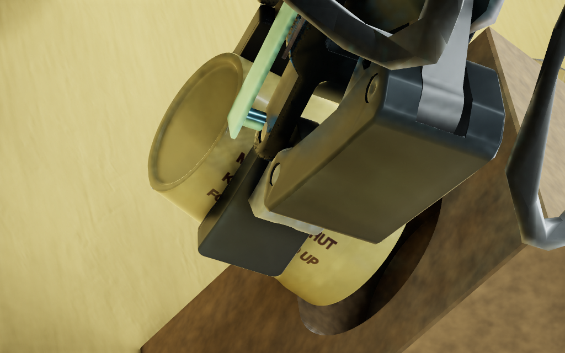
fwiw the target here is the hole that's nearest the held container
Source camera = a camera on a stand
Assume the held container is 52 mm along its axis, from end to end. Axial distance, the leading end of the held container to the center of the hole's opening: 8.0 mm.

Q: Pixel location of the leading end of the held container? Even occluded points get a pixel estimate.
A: [357, 221]

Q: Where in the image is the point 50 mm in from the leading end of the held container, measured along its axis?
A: [197, 128]

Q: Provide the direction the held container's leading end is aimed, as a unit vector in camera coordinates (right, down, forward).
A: [0.78, 0.45, 0.44]

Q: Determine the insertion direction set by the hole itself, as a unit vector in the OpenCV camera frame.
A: [0.74, 0.49, 0.47]

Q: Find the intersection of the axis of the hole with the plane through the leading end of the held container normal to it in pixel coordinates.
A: [344, 227]

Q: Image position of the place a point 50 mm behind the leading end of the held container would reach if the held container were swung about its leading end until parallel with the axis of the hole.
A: [204, 120]

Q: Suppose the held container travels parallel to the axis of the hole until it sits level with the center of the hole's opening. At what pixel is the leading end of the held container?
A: [380, 236]

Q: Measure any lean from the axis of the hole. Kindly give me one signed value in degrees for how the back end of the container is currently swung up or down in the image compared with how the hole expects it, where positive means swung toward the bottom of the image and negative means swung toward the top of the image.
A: +3°

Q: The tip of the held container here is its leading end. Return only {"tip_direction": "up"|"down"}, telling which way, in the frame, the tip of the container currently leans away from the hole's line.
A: {"tip_direction": "up"}

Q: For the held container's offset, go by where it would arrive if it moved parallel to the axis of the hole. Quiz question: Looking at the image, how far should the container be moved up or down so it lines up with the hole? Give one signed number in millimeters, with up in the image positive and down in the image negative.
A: -2.9 mm

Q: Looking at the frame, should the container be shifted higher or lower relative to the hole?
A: Lower

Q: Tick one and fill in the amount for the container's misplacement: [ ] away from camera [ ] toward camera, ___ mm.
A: Toward camera, 3.6 mm

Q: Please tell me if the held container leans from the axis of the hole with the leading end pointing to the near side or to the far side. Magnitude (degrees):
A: Near side, 1°
